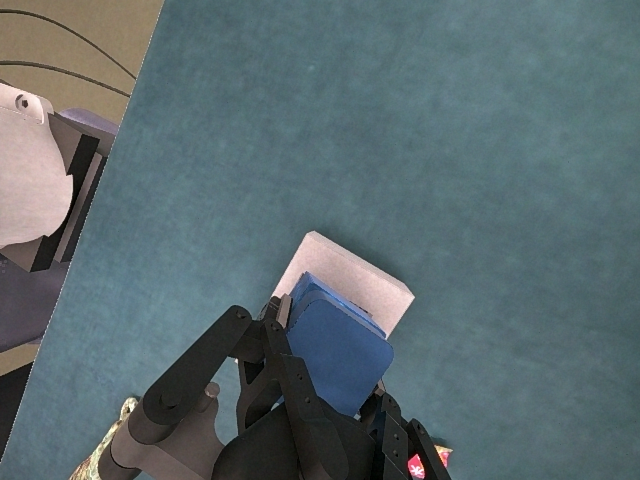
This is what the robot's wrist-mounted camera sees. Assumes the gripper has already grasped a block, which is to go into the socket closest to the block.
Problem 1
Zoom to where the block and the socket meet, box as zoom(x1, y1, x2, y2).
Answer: zoom(220, 230, 420, 430)
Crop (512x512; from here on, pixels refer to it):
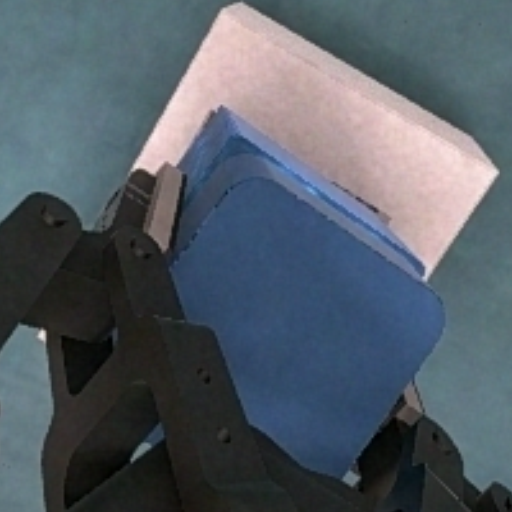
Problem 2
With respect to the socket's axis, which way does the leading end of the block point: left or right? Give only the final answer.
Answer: left
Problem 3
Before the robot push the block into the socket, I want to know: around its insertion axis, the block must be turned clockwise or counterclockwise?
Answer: Counterclockwise
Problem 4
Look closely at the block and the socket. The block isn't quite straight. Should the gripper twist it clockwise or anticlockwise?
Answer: anticlockwise
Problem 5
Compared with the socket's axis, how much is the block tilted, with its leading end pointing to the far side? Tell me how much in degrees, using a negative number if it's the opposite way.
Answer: 7
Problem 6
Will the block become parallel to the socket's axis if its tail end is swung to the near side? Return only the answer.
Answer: no
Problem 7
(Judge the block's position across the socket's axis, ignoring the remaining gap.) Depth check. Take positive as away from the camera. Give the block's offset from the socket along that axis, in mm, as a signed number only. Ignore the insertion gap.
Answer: -7.8
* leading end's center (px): (242, 244)
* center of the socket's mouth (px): (248, 246)
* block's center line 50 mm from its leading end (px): (270, 336)
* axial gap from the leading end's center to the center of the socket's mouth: 15.7 mm
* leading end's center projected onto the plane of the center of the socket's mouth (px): (249, 223)
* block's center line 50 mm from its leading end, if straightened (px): (207, 344)
